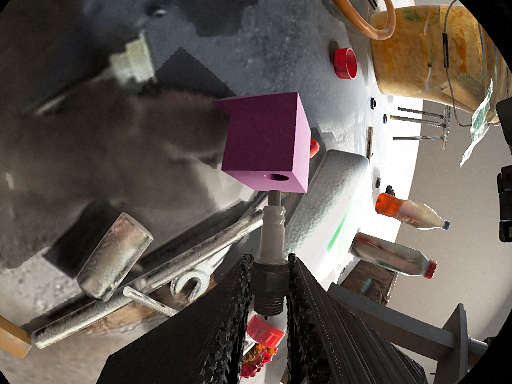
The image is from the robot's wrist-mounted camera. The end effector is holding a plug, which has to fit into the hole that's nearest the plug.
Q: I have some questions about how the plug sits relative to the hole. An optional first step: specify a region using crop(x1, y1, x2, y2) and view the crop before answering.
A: crop(190, 120, 350, 280)
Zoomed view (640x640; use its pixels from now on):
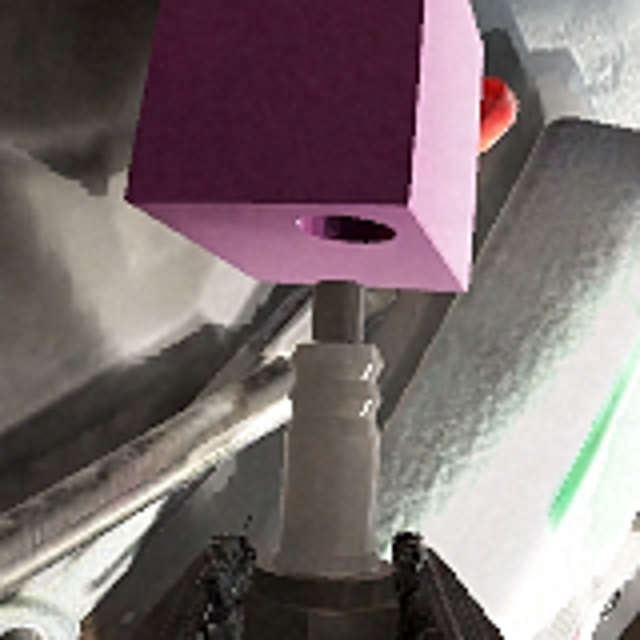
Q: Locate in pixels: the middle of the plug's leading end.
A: (339, 282)
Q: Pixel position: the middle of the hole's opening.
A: (346, 229)
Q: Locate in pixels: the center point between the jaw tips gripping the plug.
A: (320, 577)
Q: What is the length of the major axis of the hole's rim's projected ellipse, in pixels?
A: 101
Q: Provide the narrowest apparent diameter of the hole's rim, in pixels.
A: 26
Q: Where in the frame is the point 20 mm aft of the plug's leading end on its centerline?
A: (331, 460)
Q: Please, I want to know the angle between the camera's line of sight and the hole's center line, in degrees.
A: 75
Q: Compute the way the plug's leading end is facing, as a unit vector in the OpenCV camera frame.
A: [0.05, -0.99, 0.10]
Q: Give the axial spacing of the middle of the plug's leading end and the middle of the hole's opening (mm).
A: 7.4
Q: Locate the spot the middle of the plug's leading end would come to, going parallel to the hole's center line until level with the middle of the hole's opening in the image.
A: (346, 219)
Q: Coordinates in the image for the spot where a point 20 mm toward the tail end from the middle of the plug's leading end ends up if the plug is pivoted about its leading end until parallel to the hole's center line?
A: (317, 460)
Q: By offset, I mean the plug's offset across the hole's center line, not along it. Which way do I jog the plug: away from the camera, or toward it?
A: away
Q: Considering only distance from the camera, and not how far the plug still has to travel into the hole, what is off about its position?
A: It is too close to the camera
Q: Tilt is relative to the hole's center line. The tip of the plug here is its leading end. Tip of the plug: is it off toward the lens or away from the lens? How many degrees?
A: Toward the lens, 5°
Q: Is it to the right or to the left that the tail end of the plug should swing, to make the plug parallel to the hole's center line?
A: left
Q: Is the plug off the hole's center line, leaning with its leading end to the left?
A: yes
